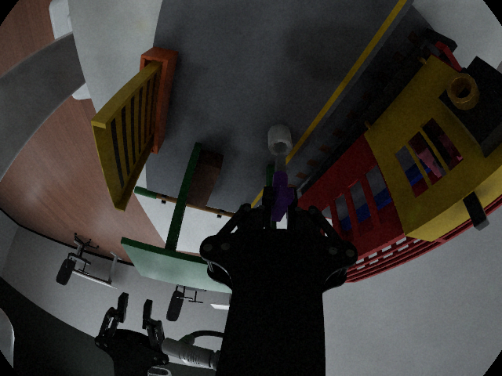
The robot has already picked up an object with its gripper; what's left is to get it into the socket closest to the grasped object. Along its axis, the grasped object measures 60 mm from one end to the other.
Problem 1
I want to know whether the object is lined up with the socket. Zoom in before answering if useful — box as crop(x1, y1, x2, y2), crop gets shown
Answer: crop(230, 100, 330, 200)
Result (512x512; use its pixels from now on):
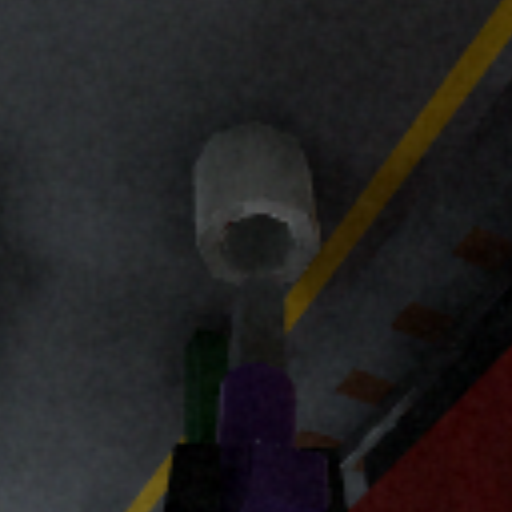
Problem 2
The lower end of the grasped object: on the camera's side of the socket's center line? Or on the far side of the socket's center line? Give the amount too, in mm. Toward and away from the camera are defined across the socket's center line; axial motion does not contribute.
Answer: 3 mm to the far side
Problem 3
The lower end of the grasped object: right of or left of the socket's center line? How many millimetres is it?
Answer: 1 mm left
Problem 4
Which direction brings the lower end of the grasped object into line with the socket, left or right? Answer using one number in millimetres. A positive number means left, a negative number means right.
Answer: -1
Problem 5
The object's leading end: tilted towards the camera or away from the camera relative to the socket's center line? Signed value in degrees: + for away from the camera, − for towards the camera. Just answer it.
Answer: 1
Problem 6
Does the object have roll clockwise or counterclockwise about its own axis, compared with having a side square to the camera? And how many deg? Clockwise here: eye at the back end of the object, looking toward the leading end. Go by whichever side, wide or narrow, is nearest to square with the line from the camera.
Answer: Hard to tell from this view: somewhere between 32 degrees clockwise and 3 degrees clockwise. I'd look again from closer, or from another side.
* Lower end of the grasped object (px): [258, 288]
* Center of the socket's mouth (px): [259, 246]
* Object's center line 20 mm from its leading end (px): [257, 368]
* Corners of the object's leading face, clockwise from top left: [246, 271], [281, 279], [271, 305], [236, 297]
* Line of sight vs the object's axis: 43 degrees
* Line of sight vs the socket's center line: 42 degrees
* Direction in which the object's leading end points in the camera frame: [0.11, -0.79, 0.61]
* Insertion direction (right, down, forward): [0.04, -0.80, 0.60]
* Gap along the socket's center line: 8 mm
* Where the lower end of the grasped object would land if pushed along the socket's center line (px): [256, 259]
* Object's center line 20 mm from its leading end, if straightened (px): [265, 369]
